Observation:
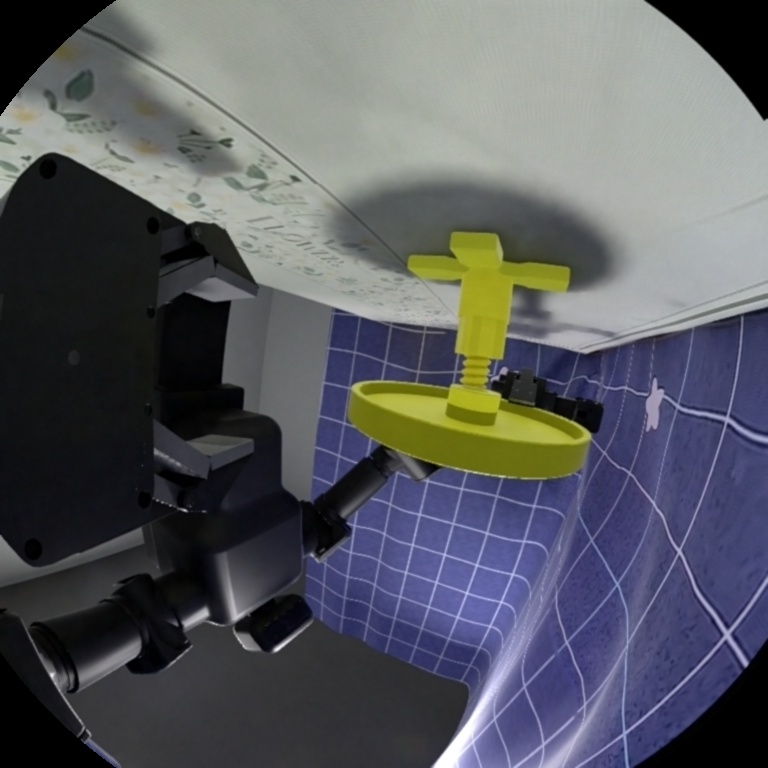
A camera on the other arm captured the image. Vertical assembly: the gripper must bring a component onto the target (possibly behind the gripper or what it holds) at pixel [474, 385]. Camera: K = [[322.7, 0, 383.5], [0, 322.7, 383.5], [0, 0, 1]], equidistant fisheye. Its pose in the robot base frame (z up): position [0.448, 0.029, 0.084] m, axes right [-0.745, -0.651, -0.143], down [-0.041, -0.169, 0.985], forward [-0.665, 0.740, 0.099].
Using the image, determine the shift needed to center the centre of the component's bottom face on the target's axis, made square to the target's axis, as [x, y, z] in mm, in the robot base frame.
[1.1, 1.4, 0.0]
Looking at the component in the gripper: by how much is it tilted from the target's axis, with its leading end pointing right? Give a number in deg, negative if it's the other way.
+2
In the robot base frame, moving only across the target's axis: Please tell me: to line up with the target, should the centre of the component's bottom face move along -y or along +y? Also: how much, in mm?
1.4 mm +y
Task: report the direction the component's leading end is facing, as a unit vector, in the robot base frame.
[0.00, -0.03, -1.00]
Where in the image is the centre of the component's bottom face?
(476, 389)
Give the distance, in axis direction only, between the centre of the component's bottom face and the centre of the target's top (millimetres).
2.8
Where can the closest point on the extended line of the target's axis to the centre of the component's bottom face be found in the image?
(473, 389)
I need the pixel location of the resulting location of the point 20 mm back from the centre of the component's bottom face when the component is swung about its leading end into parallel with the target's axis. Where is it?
(471, 414)
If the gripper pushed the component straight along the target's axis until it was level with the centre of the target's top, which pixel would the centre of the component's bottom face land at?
(476, 386)
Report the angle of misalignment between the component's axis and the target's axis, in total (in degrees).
2
